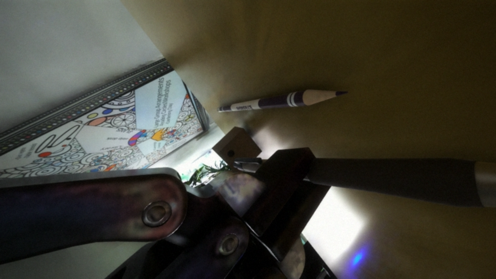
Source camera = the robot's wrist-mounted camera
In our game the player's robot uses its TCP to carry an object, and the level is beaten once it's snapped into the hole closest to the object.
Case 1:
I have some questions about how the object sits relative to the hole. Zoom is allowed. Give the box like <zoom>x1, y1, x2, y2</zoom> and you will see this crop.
<zoom>160, 110, 260, 210</zoom>
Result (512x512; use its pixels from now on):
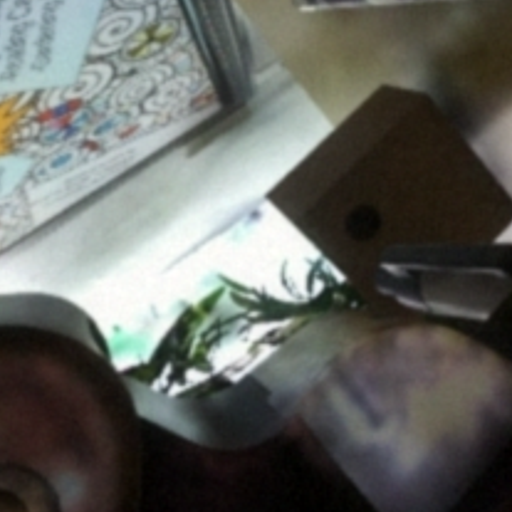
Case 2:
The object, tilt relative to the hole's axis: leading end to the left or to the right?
Left
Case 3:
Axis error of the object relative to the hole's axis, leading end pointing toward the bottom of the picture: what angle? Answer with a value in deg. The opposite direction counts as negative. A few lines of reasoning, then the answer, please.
Leading end at [387, 278]
30 mm back along its center line: [466, 283]
If it were straight, that would be at [458, 339]
The difference has a component of 51.4 px toward the top of the picture
At about 6.6 px/mm, that's 51.4 / 6.6 = 7.8 mm
Its tail end leans asin(7.8 / 30) = 15° that way, so its leading end points toward the bottom of the picture
=> 15
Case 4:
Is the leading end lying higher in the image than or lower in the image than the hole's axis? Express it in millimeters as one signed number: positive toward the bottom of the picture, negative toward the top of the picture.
1.3
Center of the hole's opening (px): [363, 223]
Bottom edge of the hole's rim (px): [363, 241]
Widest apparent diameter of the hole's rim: 39 px
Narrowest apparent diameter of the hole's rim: 35 px
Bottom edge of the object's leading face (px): [388, 293]
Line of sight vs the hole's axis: 23 degrees
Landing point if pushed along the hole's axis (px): [334, 232]
